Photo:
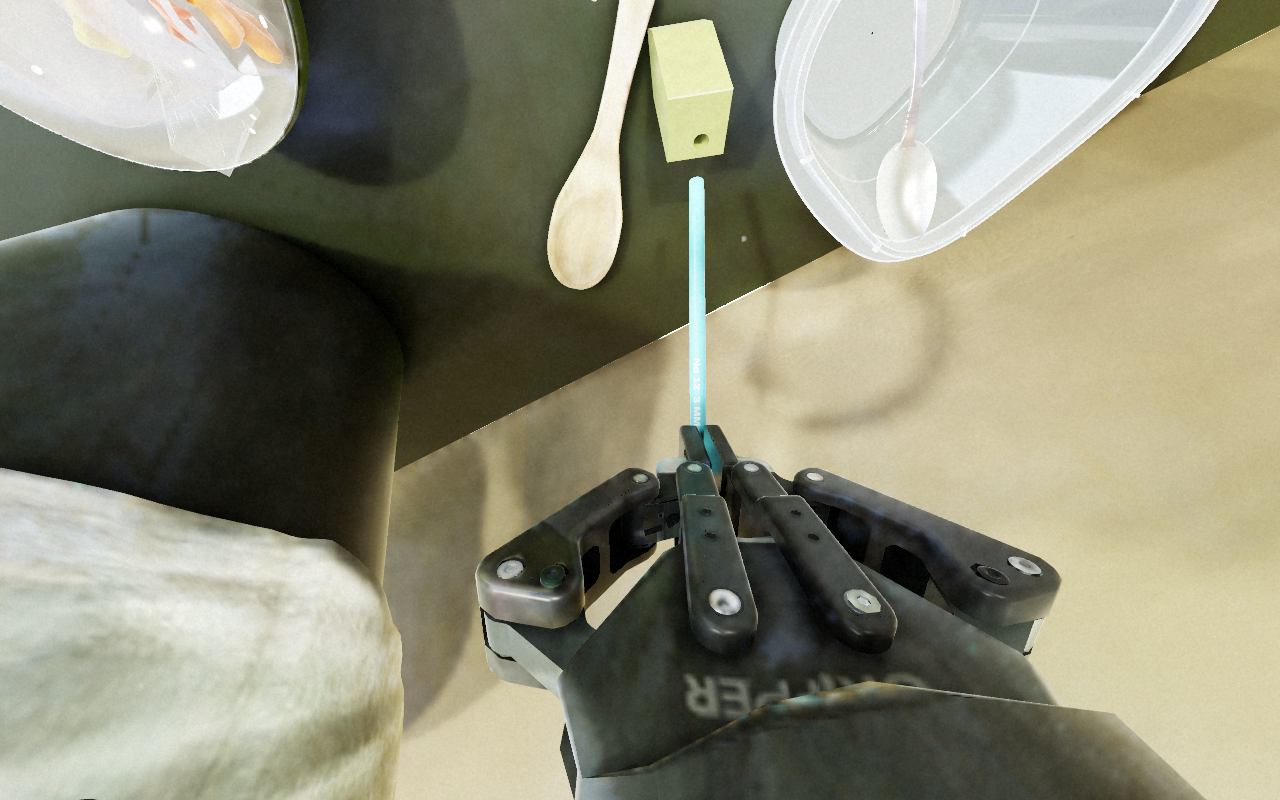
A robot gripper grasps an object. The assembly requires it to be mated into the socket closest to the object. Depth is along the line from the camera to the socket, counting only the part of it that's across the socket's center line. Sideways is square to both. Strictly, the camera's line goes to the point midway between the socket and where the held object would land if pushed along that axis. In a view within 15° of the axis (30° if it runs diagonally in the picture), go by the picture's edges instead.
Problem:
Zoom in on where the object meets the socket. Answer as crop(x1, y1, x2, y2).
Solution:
crop(630, 100, 760, 230)
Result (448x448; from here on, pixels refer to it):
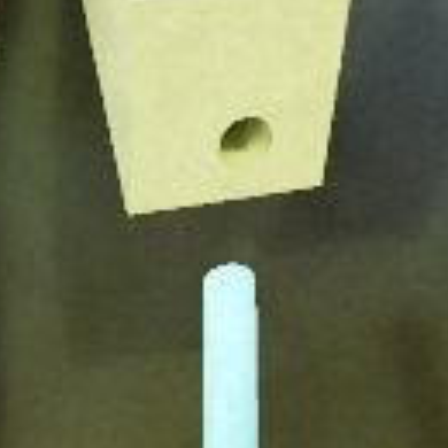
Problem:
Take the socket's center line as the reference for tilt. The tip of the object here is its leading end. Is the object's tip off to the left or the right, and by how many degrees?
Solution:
The right, 11.9°
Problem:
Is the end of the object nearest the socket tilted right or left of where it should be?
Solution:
right
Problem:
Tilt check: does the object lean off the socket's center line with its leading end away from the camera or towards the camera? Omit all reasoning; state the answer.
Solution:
towards
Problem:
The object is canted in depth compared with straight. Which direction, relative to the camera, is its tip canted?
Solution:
Toward the camera
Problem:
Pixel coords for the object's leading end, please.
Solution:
[229, 278]
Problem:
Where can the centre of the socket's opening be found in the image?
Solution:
[245, 143]
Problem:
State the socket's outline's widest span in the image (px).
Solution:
60 px
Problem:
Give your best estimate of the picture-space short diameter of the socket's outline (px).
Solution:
46 px
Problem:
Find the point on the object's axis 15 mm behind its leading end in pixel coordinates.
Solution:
[229, 378]
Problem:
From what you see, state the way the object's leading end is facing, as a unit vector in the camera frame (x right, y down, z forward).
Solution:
[0.01, -0.99, 0.11]
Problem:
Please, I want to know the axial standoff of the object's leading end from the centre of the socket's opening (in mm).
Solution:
24.2 mm
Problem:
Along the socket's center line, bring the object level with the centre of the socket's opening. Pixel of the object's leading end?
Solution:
[199, 154]
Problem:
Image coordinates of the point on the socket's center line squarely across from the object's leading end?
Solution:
[276, 266]
